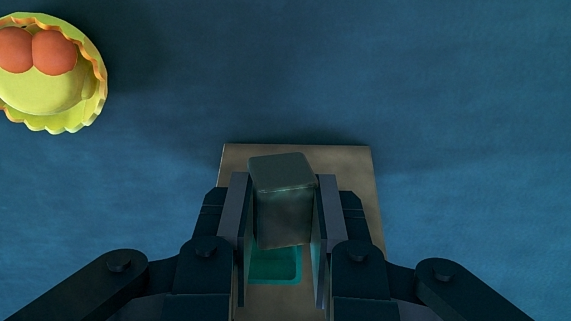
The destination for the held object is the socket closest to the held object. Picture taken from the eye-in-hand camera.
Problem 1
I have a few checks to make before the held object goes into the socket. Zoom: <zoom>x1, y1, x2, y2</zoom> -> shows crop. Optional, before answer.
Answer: <zoom>210, 120, 380, 290</zoom>
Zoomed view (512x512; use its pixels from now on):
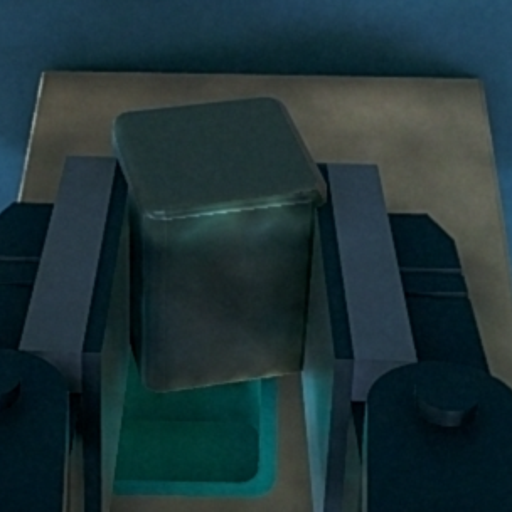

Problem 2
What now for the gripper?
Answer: Tilt the held object's tail end 7.2° nearer to the camera, pivoting on its leading end. Roll it 15.4° clockwise, as seen from its tail end. Move the held object 4 mm to the left. Then slide it straight in.

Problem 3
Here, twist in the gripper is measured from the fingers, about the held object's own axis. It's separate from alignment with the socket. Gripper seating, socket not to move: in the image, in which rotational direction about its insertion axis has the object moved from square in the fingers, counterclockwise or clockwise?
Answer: Counterclockwise

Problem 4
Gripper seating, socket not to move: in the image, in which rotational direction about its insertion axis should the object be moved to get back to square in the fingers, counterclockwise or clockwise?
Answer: Clockwise

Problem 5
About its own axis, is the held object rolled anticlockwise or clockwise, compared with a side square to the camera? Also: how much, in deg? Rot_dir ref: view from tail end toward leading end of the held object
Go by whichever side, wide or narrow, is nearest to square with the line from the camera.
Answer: 14.6° anticlockwise

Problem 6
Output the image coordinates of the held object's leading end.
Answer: [211, 329]

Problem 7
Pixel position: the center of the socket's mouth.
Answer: [173, 410]

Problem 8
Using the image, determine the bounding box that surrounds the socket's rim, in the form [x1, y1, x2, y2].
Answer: [77, 342, 261, 483]

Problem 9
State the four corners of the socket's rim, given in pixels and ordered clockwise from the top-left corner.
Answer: [94, 342], [261, 346], [259, 483], [77, 478]

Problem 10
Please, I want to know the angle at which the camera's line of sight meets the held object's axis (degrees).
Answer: 49.5

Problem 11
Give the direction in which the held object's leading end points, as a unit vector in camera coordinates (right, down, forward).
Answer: [-0.03, 0.84, 0.54]

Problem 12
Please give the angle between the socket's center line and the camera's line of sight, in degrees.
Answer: 39.4

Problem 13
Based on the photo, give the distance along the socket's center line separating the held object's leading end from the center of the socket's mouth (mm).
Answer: 13

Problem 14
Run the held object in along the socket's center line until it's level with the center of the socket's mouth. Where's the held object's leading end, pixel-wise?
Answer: [212, 409]
